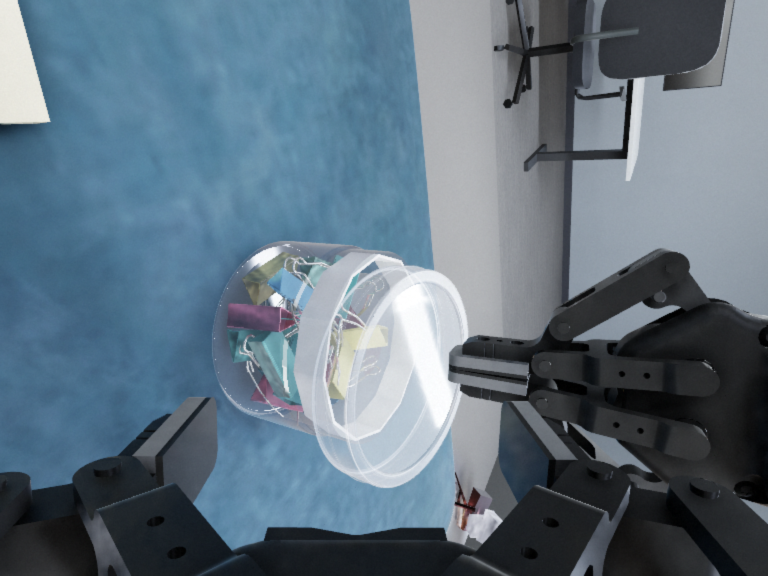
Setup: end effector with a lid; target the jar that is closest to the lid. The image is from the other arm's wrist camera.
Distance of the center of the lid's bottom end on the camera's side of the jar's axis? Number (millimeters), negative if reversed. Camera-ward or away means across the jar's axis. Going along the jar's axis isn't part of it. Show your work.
Leading end at [385, 368], jar at [379, 346]
Gap along the axis ≈ 7.4 mm
Pushed straight on, it lands at [372, 366]
Its miss has a component of 2.6 px nearer to the camera
Scale that way ≈ 0.97 px/mm
Offset = 2.6 / 0.97 = 2.7 mm
=> 2.7

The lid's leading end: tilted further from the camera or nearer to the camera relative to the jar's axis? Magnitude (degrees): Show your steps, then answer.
If it were straight, the lid would be seen about 63° from end-on
It's seen about 56° from end-on
Its back end leans 63 - 56 = 7° nearer to the camera, so its leading end points further from the camera
=> 7° further

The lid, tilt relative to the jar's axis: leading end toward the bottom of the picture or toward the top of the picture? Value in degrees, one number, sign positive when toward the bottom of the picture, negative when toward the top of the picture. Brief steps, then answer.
Leading end at [385, 368]
10 mm back along its center line: [402, 373]
If it were straight, that would be at [404, 372]
The difference has a component of 1.0 px toward the bottom of the picture
At about 2.14 px/mm, that's 1.0 / 2.14 = 0.5 mm
Its back end leans asin(0.5 / 10) = 3° that way, so its leading end points toward the top of the picture
=> -3
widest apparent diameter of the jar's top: 187 px
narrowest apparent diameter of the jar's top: 90 px
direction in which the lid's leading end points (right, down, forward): [-0.80, -0.12, 0.59]
